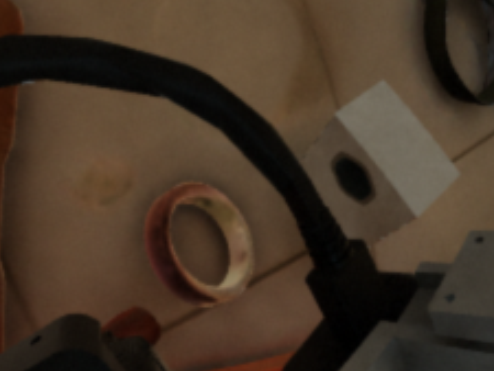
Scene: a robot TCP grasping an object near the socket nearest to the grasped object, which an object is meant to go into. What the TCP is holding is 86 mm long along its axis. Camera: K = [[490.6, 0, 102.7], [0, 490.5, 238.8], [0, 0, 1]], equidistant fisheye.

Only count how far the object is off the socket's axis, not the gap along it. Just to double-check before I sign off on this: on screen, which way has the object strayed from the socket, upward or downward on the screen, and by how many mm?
Upward, 2.9 mm
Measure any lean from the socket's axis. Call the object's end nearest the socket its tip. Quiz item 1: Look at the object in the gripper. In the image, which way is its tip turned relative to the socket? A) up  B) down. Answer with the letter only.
A
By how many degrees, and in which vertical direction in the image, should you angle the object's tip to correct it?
5° down
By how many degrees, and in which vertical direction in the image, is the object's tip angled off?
5° up
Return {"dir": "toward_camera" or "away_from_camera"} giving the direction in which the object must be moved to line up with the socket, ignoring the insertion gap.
{"dir": "toward_camera"}
